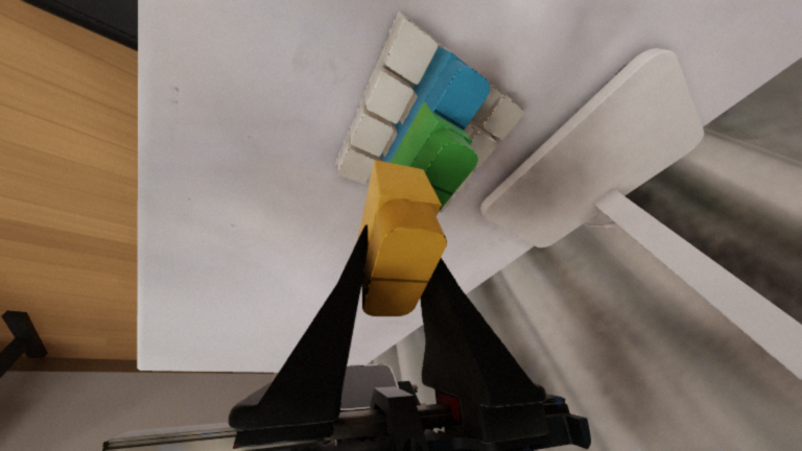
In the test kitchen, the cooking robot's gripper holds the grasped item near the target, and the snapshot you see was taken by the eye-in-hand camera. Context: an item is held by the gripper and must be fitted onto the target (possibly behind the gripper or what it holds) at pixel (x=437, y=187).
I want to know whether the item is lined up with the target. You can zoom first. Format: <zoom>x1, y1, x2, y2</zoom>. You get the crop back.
<zoom>280, 80, 550, 350</zoom>
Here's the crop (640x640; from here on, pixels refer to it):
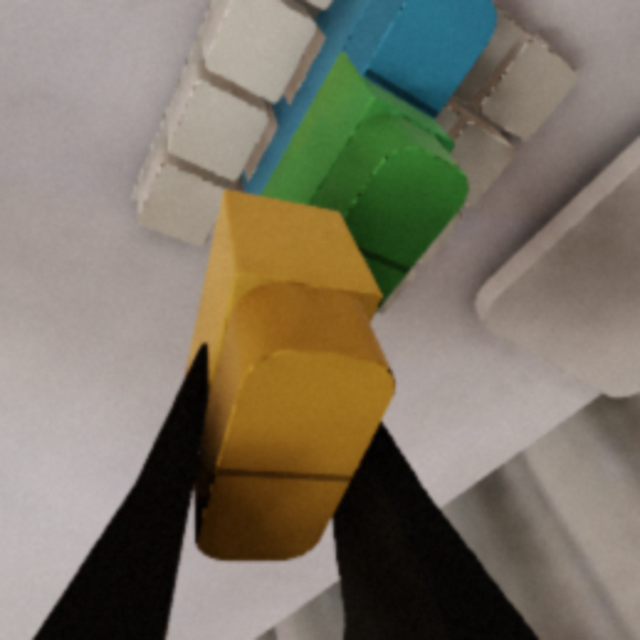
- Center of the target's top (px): x=371, y=255
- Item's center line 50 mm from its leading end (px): x=280, y=446
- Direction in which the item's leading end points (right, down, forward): [-0.15, -0.62, 0.77]
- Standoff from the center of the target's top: 0.35 cm
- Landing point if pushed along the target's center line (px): x=253, y=297
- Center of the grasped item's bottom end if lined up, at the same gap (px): x=375, y=263

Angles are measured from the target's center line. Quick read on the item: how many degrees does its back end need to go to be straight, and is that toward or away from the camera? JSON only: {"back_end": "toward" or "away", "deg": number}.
{"back_end": "away", "deg": 6}

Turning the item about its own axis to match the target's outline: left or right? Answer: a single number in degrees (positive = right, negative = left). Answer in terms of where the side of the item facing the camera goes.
14

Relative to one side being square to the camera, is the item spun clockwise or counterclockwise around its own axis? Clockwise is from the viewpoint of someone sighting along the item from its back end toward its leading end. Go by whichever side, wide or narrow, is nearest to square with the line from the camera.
Clockwise

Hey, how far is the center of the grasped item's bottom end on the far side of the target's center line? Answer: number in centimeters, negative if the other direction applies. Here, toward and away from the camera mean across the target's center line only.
0.12

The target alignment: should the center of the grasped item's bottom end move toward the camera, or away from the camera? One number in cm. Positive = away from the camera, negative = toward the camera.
-0.12

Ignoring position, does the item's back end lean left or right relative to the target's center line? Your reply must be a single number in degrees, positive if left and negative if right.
-1
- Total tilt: 6 degrees
